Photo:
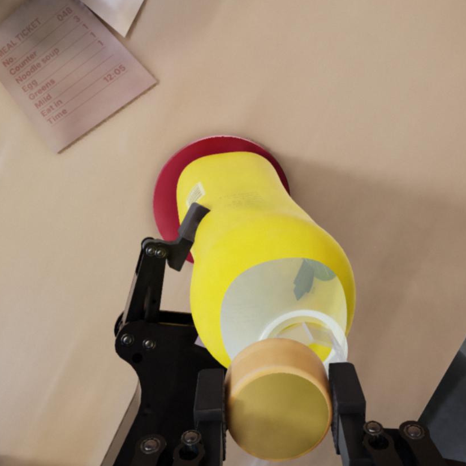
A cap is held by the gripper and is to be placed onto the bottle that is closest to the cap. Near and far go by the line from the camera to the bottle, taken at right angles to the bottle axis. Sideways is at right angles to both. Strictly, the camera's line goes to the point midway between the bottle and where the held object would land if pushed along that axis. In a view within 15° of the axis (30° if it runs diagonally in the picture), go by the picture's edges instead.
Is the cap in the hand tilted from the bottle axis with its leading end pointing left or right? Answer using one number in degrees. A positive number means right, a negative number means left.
8

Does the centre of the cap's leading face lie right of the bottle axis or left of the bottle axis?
Left

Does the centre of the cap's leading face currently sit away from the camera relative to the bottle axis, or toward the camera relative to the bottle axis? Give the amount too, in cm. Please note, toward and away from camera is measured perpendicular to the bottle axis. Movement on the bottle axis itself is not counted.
Toward, 0.56 cm

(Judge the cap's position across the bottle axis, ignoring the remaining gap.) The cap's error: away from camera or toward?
Toward the camera.
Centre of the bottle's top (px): (312, 376)
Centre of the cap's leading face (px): (276, 383)
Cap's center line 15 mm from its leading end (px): (279, 414)
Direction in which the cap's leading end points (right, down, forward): [-0.04, -0.24, 0.97]
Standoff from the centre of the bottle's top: 0.38 cm
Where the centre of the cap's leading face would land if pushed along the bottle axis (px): (273, 377)
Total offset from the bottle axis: 1.25 cm
